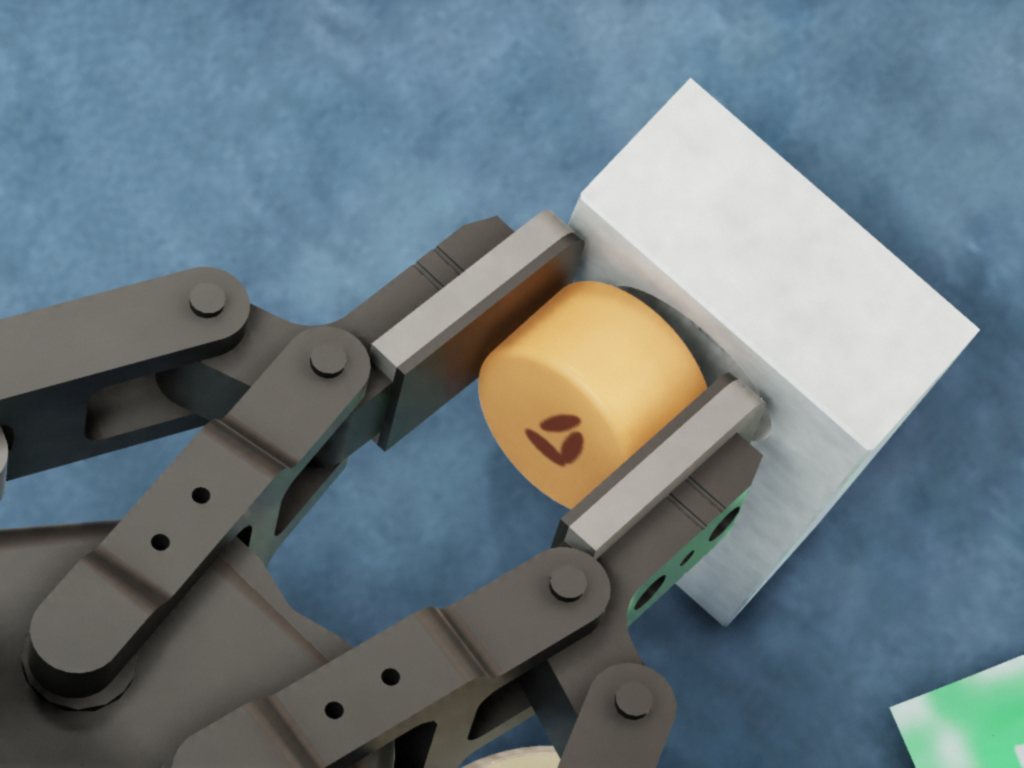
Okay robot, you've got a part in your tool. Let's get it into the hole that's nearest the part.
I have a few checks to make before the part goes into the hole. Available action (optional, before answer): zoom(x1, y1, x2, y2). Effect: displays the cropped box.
zoom(400, 170, 820, 590)
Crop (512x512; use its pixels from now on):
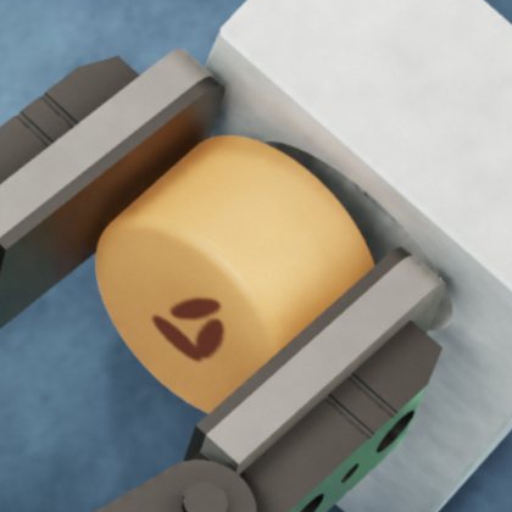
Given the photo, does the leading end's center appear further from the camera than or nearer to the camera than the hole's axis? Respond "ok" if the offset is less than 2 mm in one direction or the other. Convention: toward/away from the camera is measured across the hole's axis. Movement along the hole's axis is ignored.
ok
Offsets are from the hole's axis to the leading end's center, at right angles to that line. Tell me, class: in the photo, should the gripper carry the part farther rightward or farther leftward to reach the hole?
It should carry it farther rightward.
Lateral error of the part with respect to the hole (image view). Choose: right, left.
Left
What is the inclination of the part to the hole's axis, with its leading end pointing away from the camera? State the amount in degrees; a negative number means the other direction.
15.0
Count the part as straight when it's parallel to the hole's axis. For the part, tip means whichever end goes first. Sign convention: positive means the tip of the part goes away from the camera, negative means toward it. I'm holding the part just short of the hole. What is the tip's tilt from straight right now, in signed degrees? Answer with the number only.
15.0
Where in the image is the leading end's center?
[281, 239]
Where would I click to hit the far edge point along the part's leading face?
[233, 287]
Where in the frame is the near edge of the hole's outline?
[380, 205]
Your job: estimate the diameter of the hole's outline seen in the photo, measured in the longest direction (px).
264 px
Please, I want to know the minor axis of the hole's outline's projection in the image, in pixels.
85 px
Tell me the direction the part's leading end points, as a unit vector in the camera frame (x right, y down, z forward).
[0.64, -0.56, 0.52]
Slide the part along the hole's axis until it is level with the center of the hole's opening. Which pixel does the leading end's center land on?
[315, 202]
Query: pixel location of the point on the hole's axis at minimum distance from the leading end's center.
[316, 273]
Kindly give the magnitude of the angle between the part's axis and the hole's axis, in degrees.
15.6°
